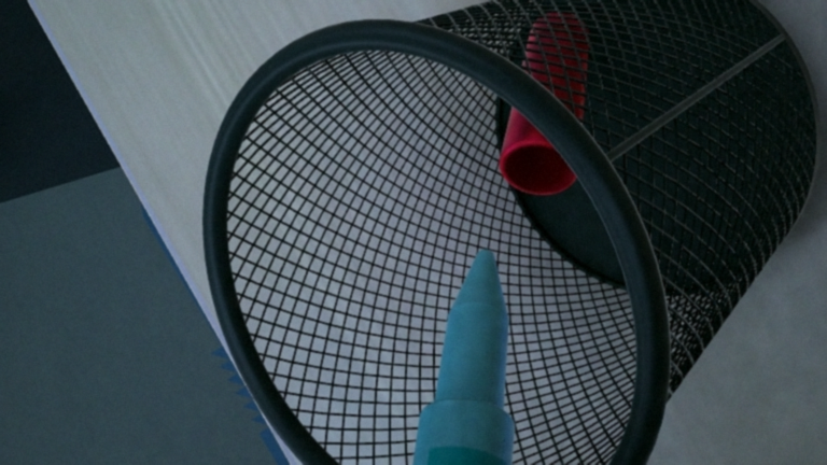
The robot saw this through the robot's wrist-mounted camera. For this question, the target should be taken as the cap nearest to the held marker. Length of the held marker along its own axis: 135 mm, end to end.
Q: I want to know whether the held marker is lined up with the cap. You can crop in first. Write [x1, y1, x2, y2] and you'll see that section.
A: [350, 60, 700, 410]
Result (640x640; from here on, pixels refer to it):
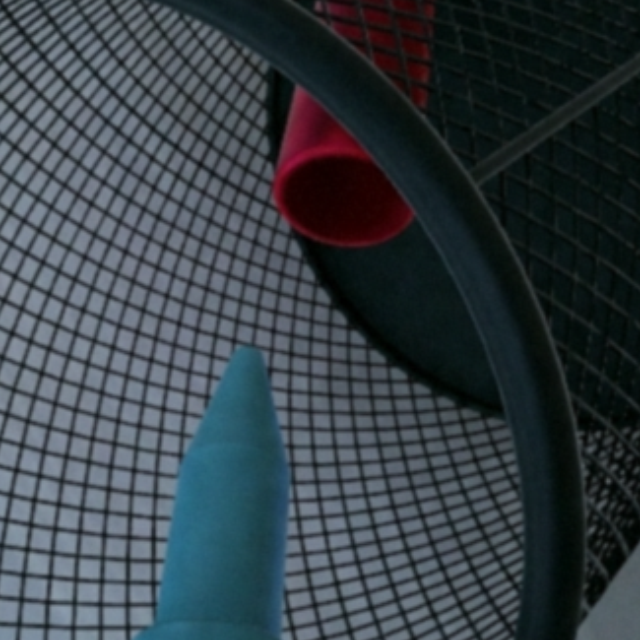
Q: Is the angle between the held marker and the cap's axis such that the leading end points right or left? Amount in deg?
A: 4 deg left
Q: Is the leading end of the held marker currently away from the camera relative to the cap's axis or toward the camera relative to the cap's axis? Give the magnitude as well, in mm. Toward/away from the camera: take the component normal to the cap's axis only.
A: 2.7 mm toward
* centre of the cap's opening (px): (344, 199)
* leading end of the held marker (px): (248, 352)
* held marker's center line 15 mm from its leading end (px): (235, 474)
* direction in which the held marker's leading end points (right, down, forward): [0.13, -0.79, 0.60]
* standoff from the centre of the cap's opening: 26.0 mm
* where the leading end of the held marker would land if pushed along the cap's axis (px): (283, 172)
